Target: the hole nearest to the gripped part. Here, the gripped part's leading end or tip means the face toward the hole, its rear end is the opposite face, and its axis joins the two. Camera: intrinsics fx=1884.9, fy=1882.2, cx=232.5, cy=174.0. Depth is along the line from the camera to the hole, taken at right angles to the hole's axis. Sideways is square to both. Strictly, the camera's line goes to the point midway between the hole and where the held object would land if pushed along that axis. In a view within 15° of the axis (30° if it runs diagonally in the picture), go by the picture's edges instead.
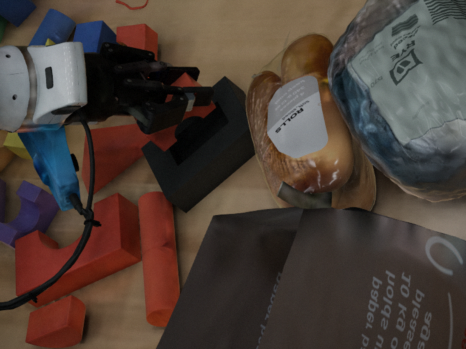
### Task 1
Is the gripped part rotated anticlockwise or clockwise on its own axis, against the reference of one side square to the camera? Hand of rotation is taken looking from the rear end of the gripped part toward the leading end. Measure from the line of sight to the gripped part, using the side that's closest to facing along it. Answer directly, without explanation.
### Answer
clockwise
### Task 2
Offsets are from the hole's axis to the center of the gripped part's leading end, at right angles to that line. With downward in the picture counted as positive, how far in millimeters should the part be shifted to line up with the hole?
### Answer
+3 mm
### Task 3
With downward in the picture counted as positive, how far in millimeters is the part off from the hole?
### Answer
-3 mm
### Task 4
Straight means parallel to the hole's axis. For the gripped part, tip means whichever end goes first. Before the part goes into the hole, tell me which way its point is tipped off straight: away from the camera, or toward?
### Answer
Away
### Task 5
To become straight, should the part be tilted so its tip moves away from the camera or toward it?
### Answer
It should be tilted so its tip moves toward the camera.
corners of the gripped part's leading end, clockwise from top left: [151, 131], [203, 86], [216, 107], [164, 152]
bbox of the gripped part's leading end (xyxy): [151, 86, 216, 152]
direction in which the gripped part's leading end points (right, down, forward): [0.51, 0.43, 0.75]
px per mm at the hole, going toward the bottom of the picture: 0.9
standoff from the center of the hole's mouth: 29 mm
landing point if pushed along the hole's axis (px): [199, 131]
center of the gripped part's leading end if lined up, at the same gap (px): [182, 121]
